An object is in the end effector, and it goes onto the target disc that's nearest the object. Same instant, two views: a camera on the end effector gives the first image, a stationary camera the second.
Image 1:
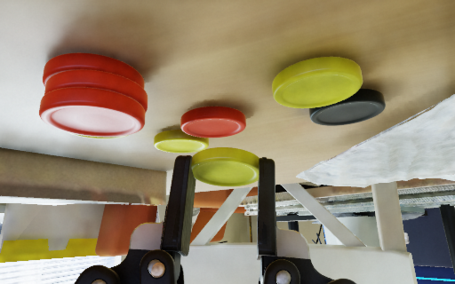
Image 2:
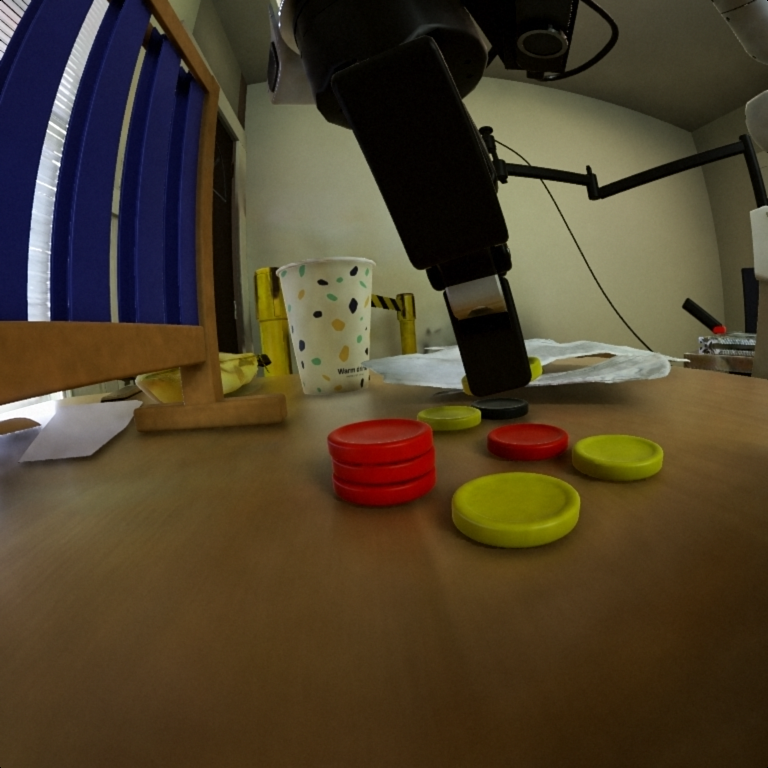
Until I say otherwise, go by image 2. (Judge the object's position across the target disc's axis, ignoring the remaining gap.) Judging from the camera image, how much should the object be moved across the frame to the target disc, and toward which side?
9.1 mm toward the right

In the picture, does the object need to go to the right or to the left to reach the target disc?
It needs to go to the right.

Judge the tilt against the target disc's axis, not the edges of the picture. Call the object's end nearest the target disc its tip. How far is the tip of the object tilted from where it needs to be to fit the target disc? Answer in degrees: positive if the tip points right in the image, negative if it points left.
+12°

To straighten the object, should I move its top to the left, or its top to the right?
Top to the right

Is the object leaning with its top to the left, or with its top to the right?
Top to the left

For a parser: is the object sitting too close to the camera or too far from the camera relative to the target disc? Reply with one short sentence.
It is too far from the camera.

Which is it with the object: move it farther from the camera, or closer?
Move it closer to the camera, 5.5 mm.

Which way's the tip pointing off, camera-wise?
Away from the camera.

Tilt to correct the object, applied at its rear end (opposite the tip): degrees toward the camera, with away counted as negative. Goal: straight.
-5°
